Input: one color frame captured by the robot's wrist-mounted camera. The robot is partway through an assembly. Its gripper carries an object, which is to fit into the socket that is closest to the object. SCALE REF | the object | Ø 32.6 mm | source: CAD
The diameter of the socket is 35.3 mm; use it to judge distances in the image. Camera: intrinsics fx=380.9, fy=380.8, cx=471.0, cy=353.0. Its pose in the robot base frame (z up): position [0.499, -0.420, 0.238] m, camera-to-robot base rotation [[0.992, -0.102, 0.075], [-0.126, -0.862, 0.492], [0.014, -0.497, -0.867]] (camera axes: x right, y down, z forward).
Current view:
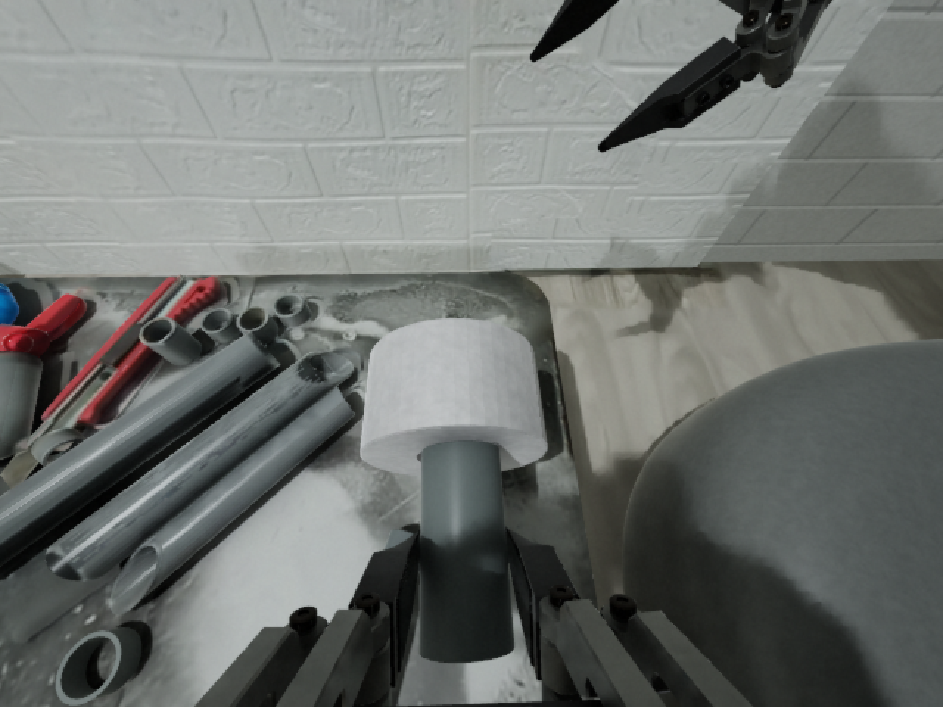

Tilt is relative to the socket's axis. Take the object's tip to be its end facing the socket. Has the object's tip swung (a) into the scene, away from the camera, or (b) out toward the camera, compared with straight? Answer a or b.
b
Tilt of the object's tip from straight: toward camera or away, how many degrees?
Toward, 3.4°
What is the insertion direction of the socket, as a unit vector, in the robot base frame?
[0.08, 1.00, 0.00]
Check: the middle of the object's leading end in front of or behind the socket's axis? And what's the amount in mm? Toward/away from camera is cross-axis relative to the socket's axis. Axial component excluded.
Hard to tell from this view: probably between 25.0 mm in front and 13.0 mm in front. A closer look or another angle would help.
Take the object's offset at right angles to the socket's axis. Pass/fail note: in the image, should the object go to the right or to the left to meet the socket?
To the left
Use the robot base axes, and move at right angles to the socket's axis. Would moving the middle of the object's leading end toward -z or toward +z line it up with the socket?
-z
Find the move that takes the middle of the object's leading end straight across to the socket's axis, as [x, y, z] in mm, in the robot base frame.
[-2.7, 0.2, -15.9]
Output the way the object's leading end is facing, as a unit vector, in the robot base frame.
[0.08, 0.99, 0.06]
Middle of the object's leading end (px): (460, 450)
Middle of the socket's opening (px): (455, 456)
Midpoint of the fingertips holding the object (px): (463, 534)
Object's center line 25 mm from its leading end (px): (462, 514)
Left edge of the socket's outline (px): (416, 458)
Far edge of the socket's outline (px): (455, 466)
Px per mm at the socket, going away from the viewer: 0.6
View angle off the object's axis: 77.8°
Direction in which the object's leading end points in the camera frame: [-0.04, -0.90, 0.44]
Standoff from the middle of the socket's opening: 1.3 mm
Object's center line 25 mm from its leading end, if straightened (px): (462, 513)
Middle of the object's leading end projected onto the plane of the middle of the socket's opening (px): (460, 446)
